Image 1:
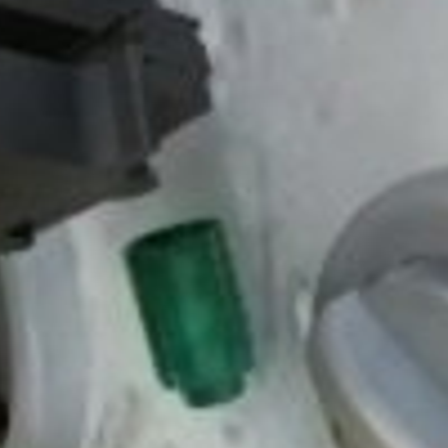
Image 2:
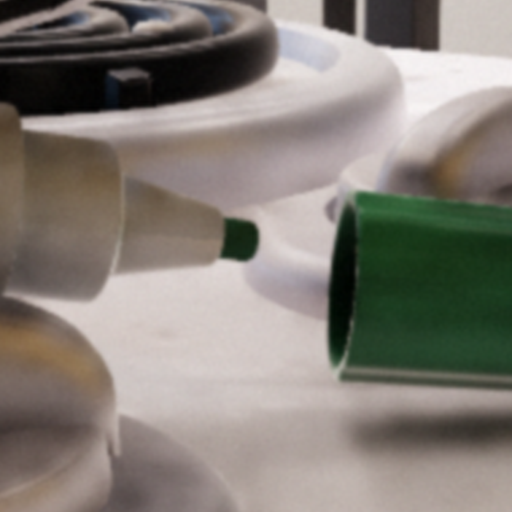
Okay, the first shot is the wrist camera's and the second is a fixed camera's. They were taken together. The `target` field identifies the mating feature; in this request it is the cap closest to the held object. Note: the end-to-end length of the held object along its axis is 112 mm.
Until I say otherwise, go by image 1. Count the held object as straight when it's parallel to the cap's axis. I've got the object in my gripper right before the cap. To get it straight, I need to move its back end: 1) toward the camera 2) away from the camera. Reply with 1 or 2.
1

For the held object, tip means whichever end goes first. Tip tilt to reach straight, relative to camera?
8° away from the camera.

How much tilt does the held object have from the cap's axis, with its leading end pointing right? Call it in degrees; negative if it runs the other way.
+12

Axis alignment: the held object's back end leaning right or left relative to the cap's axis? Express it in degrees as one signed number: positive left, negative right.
+12

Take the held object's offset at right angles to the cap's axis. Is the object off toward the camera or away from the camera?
toward the camera

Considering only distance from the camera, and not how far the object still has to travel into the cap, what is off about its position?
It is too close to the camera
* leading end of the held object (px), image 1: (151, 191)
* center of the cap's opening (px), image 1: (174, 234)
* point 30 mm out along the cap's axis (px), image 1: (125, 45)
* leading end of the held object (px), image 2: (254, 242)
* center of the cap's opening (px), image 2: (341, 285)
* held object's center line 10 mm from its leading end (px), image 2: (142, 228)
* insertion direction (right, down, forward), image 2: [0.99, 0.08, 0.12]
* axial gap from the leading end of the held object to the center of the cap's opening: 8 mm
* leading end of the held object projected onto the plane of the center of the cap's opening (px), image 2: (344, 249)
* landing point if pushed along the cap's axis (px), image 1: (164, 240)
